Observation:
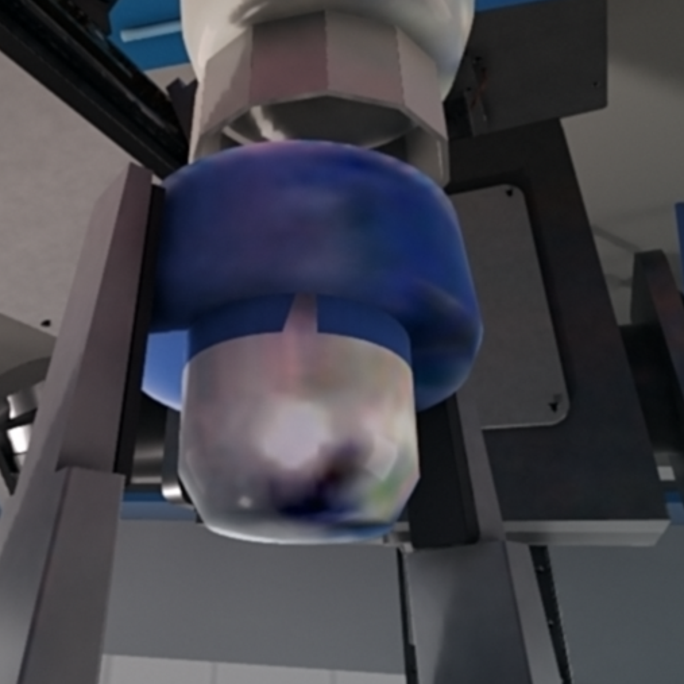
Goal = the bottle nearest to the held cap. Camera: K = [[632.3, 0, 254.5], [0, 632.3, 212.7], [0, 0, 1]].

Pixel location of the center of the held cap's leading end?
[294, 249]
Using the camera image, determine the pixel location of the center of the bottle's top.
[317, 178]
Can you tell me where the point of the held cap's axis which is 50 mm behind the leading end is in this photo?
[297, 543]
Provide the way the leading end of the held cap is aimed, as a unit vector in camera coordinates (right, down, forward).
[0.03, -0.80, 0.60]
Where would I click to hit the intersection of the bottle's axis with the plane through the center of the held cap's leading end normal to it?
[319, 257]
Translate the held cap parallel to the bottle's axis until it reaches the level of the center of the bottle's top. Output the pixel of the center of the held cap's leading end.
[294, 170]
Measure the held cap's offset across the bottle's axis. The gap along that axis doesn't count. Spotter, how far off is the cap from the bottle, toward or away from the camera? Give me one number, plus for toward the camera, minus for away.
+3 mm
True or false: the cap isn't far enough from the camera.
True
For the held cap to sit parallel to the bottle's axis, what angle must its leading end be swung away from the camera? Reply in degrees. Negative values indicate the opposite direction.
-6
